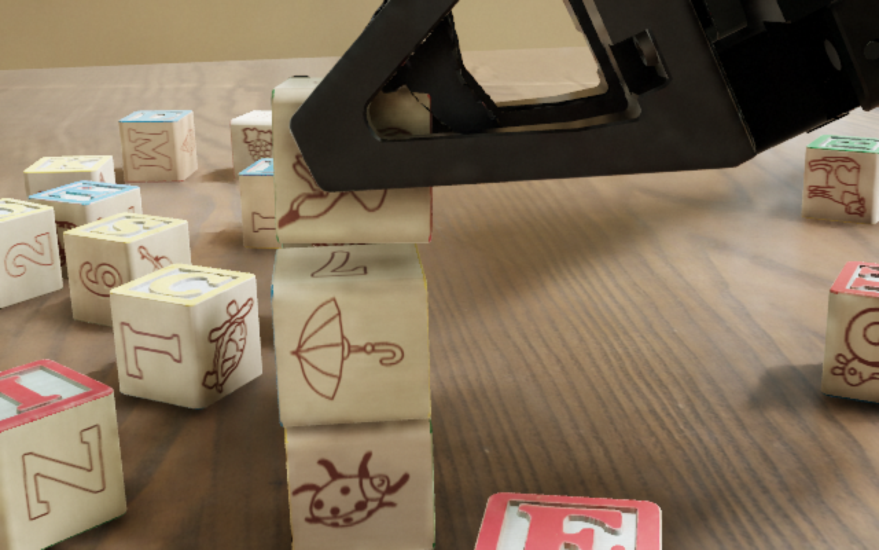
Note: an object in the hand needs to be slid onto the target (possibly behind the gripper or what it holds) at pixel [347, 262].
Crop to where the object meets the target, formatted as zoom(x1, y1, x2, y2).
zoom(180, 40, 550, 410)
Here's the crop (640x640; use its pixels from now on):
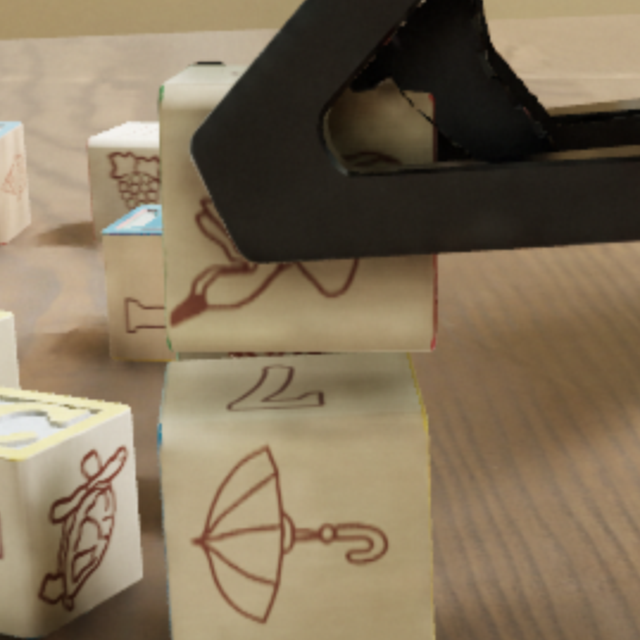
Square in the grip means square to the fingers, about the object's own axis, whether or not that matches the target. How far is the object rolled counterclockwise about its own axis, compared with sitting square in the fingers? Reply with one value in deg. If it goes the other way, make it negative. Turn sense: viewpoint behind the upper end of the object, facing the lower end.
1
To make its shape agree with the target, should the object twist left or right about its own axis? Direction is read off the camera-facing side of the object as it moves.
Right
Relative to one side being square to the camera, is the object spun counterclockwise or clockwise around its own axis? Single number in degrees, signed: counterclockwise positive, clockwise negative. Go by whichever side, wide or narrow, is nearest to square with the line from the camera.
-4
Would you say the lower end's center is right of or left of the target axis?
Right
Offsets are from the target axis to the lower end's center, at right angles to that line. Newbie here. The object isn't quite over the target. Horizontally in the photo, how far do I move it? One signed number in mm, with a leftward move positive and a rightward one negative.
+3 mm
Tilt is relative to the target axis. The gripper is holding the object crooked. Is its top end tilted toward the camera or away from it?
away
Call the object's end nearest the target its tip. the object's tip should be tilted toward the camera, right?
no
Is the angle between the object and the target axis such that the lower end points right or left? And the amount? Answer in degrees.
Left, 2°
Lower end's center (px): [309, 329]
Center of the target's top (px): [290, 384]
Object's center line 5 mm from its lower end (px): [309, 287]
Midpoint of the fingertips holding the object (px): [232, 183]
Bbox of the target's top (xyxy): [155, 345, 429, 428]
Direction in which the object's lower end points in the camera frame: [0.00, 0.97, 0.24]
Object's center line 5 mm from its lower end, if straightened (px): [307, 288]
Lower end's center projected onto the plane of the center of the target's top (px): [312, 383]
